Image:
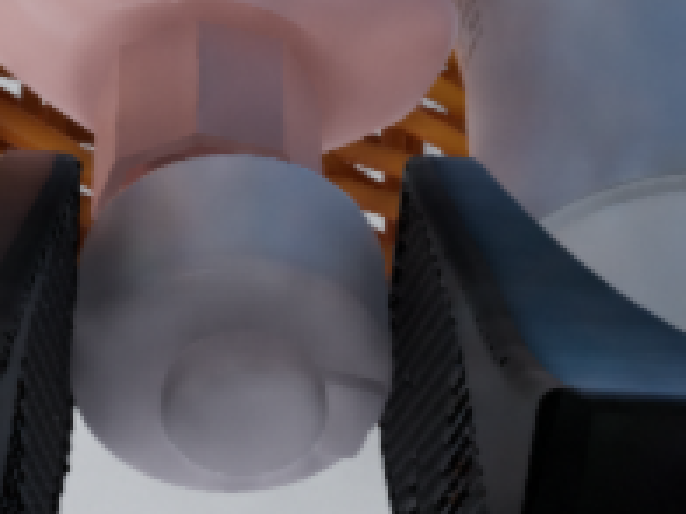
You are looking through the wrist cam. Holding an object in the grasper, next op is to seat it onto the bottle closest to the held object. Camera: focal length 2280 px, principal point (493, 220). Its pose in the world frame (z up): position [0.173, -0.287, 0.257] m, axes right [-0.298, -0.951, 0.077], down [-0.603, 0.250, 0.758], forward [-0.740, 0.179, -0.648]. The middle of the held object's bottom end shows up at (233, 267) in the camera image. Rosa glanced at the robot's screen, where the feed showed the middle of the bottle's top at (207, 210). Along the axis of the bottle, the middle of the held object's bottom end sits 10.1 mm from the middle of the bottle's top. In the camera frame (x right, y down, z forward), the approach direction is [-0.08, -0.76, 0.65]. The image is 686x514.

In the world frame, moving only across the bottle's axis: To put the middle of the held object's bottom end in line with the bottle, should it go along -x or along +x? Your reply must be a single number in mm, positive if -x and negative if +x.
3.1
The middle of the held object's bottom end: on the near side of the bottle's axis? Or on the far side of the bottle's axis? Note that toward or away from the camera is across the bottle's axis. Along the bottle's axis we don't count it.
Near side
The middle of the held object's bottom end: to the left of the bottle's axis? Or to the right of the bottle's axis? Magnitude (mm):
2.2 mm right
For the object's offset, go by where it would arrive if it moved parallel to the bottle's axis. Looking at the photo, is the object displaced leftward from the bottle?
No
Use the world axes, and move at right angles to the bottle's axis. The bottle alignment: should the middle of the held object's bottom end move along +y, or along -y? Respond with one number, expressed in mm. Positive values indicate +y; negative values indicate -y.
3.7
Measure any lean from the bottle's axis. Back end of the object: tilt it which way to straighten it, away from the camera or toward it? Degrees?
Away from the camera, 10°
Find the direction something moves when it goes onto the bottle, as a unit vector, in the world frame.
[0.00, 0.00, -1.00]
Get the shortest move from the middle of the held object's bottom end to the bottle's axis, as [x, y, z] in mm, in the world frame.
[-3.1, 3.7, 0.0]
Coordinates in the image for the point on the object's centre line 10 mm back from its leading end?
(232, 348)
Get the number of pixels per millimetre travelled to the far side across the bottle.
7.5
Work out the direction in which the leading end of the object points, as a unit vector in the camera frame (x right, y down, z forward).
[-0.08, -0.63, 0.77]
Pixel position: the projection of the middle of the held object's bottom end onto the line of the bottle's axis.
(206, 300)
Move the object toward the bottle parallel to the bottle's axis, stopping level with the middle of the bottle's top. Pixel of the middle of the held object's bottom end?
(233, 177)
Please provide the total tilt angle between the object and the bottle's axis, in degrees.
10
